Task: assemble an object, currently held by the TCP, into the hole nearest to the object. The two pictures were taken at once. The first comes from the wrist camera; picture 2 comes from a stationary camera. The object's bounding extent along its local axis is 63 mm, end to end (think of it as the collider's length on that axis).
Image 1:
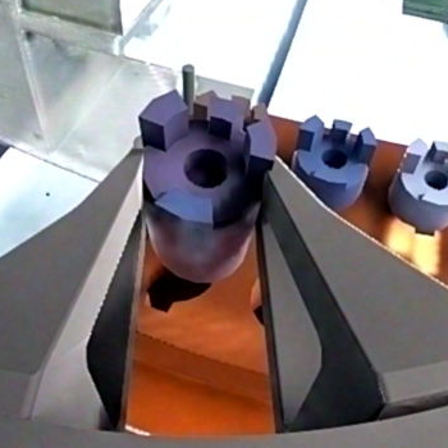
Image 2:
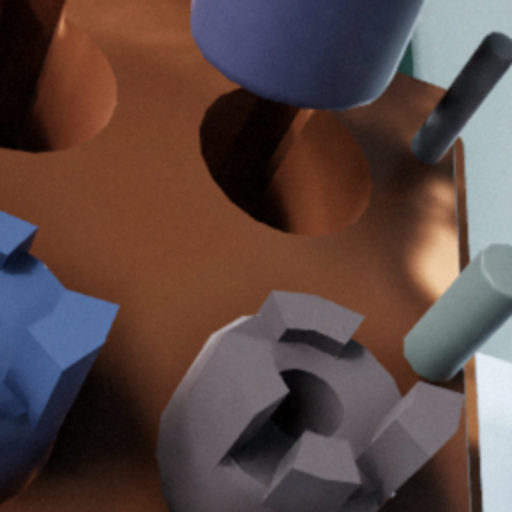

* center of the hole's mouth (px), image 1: (174, 268)
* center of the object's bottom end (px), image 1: (200, 240)
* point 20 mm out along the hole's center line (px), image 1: (171, 240)
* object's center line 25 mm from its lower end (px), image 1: (201, 211)
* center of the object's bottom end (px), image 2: (288, 51)
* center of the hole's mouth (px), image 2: (287, 148)
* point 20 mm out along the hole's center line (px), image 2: (340, 61)
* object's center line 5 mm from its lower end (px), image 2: (299, 21)
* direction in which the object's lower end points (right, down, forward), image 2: [-0.34, 0.69, 0.64]
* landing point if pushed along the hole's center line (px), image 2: (236, 146)
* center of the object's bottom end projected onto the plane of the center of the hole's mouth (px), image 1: (200, 269)
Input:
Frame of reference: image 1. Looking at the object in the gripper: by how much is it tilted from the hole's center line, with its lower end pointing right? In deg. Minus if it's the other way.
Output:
0.1
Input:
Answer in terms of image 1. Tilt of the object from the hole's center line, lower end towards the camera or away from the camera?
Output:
away
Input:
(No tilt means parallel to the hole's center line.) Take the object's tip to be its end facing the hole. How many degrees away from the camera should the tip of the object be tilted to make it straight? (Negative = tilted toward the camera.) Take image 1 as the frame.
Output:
-11.5°
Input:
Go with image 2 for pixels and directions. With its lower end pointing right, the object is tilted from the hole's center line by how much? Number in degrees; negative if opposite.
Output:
7.6
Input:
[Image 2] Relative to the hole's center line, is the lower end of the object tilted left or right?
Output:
right
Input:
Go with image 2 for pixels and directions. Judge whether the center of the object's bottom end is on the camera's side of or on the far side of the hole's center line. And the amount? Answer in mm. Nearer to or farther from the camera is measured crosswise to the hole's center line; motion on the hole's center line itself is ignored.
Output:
5.3 mm to the camera's side
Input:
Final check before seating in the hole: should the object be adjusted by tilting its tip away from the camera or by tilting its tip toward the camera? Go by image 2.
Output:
It should be adjusted by tilting its tip 8.7° away from the camera.
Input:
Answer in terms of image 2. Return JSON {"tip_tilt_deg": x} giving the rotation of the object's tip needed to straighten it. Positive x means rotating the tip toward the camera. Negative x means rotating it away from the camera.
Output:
{"tip_tilt_deg": -8.7}
